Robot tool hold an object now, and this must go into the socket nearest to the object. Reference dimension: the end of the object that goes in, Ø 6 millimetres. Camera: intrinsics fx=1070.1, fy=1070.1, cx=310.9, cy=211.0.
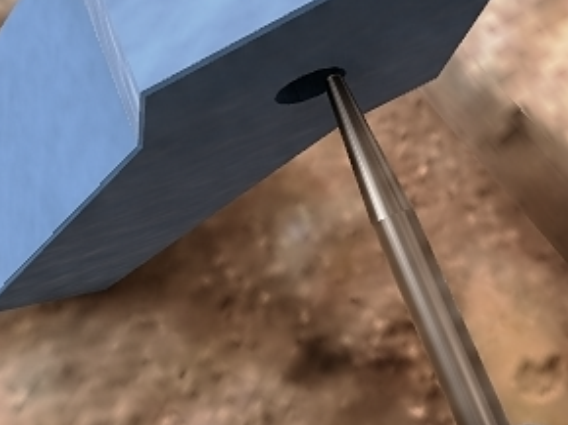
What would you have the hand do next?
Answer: Move the object 3.1 mm to the left and 1.9 mm further from the camera. Then guide it straight in.
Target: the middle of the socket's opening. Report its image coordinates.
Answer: (310, 86)
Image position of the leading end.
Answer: (331, 76)
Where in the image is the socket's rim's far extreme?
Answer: (315, 97)
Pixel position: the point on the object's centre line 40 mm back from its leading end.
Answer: (454, 356)
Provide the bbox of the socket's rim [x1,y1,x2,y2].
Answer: [275, 66, 345, 104]
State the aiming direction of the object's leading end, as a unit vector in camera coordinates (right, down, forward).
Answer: [-0.38, -0.90, 0.20]
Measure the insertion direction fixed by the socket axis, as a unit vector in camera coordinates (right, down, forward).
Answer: [-0.37, -0.90, 0.21]
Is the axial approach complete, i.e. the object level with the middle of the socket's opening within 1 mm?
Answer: yes
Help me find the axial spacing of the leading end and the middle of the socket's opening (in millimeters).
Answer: 0.6 mm
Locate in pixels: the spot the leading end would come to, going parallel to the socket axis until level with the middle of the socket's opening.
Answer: (329, 72)
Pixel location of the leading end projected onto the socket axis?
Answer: (312, 90)
